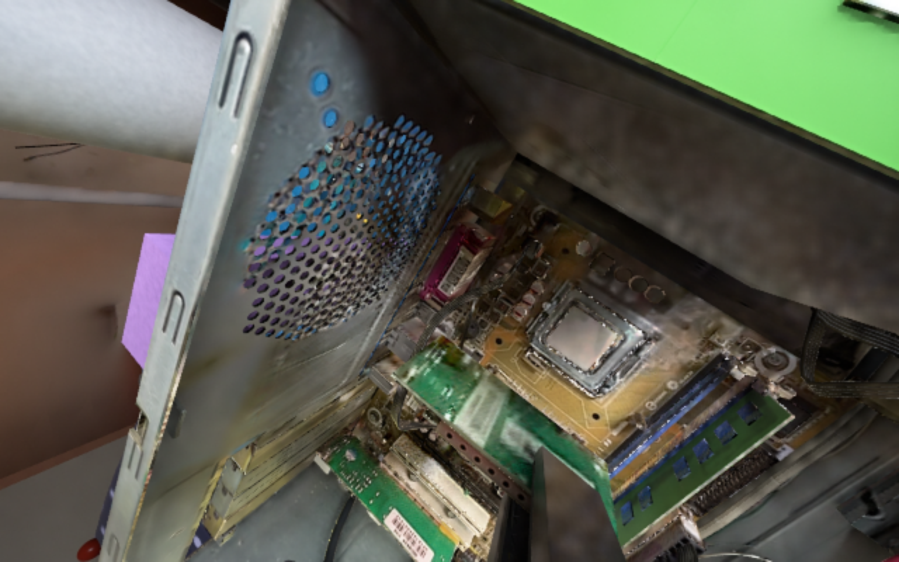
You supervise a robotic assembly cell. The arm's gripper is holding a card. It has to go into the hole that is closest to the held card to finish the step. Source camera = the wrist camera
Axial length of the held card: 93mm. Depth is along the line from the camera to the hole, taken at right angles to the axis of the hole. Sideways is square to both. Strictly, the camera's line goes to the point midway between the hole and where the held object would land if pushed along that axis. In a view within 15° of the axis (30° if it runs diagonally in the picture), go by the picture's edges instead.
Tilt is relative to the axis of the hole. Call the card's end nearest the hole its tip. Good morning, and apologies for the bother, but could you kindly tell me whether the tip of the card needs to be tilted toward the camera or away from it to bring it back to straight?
Away

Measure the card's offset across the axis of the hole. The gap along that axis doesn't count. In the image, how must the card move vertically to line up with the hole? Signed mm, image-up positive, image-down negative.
-3 mm

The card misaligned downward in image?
No

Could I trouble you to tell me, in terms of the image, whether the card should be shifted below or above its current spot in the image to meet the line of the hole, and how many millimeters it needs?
Below, 3 mm
